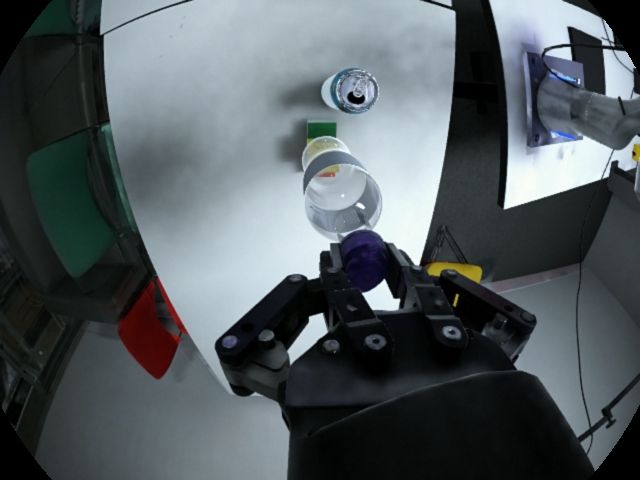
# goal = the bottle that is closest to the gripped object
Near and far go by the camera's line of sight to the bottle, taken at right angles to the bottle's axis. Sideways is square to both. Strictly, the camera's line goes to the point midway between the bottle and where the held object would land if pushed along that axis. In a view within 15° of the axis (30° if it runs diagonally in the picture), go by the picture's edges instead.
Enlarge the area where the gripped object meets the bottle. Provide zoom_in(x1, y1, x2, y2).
zoom_in(310, 190, 410, 290)
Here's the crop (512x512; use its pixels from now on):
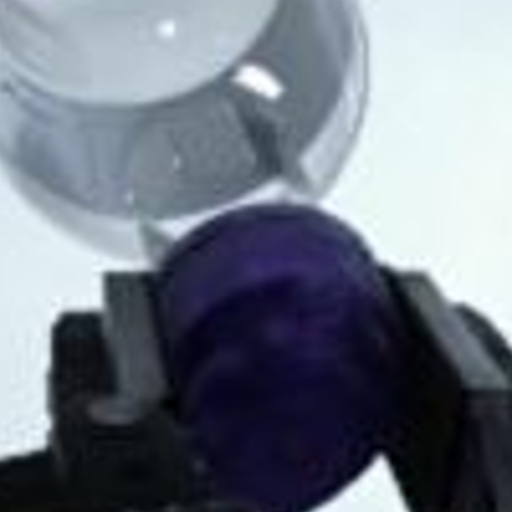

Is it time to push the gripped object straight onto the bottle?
Not yet. Tilt the gripped object's rear end 3.4° right, pivoting on its leading end. Move the gripped object 0.9 mm left. Then slide it straight on.
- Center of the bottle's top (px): (234, 244)
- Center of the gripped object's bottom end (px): (264, 306)
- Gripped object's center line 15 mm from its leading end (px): (282, 377)
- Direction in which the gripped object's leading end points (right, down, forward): [-0.01, -0.55, 0.84]
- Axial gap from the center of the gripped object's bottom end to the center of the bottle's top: 15.3 mm
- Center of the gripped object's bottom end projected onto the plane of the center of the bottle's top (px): (241, 243)
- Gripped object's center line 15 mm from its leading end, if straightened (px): (290, 377)
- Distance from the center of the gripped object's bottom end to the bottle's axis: 1.0 mm
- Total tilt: 3.7°
